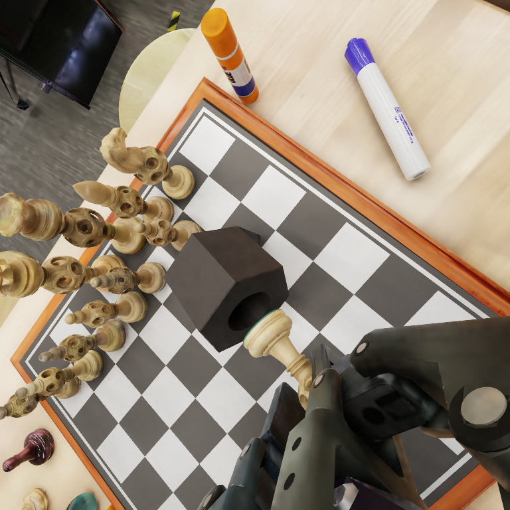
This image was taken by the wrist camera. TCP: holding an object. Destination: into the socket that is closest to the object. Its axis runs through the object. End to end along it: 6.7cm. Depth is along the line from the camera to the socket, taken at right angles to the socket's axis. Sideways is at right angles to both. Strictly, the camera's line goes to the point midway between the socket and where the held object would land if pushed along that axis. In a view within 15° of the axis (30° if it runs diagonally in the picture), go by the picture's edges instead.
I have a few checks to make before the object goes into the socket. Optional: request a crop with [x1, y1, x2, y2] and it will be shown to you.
[180, 250, 340, 410]
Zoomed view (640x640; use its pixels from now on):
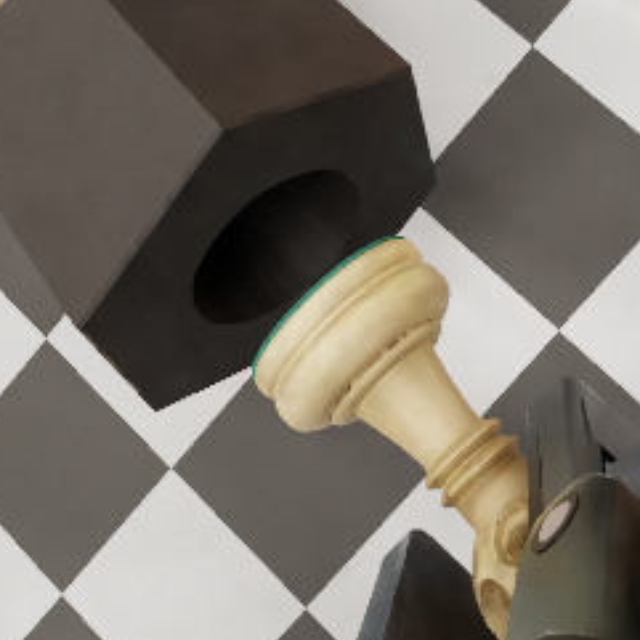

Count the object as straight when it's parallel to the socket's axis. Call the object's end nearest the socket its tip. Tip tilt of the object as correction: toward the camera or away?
As correction, the tip should be tilted 9° away from the camera.

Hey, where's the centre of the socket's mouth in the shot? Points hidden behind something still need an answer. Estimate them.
(280, 247)

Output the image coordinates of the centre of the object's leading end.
(330, 306)

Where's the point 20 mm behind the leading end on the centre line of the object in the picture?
(435, 425)

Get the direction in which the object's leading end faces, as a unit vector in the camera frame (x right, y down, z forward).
[-0.64, -0.62, 0.46]

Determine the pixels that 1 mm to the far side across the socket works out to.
3.4

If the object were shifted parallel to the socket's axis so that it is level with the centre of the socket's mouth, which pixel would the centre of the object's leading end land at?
(278, 246)

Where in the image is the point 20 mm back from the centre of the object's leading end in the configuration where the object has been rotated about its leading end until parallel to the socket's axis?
(430, 422)

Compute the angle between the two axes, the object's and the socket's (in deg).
9 degrees
